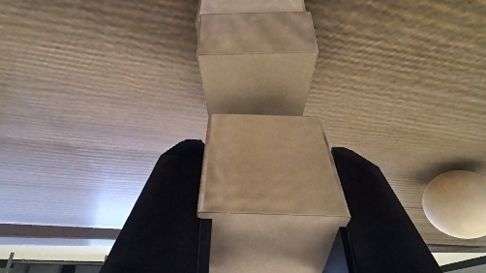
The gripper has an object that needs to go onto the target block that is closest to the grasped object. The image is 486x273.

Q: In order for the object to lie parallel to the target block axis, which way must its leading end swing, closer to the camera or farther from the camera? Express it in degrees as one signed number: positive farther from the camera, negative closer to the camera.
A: -15
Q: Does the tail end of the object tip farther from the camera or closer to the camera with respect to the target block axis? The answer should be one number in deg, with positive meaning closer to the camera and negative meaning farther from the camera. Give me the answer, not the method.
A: 15
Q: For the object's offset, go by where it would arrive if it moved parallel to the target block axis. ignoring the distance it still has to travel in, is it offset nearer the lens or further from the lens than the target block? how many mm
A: nearer the lens, 2 mm
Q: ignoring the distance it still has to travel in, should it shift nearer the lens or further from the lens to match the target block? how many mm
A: further from the lens, 2 mm
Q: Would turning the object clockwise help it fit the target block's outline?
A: No.
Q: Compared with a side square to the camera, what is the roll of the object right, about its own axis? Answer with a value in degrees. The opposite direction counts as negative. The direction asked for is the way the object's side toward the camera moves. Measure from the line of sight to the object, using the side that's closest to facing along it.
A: 6
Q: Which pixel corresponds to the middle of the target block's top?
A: [255, 122]
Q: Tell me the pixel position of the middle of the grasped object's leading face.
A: [261, 152]
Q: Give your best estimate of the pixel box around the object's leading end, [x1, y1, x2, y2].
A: [208, 112, 323, 184]
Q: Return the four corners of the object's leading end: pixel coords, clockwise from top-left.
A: [208, 112], [323, 115], [304, 184], [212, 182]
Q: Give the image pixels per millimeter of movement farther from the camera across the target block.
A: 1.7
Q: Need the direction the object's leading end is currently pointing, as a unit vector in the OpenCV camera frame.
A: [0.00, -0.69, 0.73]
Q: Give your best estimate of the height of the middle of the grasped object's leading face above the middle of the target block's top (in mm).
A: 12 mm
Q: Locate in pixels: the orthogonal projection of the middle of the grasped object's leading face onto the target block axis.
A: [256, 156]
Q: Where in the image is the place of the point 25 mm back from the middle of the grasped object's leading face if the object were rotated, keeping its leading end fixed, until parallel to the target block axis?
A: [266, 240]
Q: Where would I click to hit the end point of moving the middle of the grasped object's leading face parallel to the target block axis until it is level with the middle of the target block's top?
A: [260, 117]
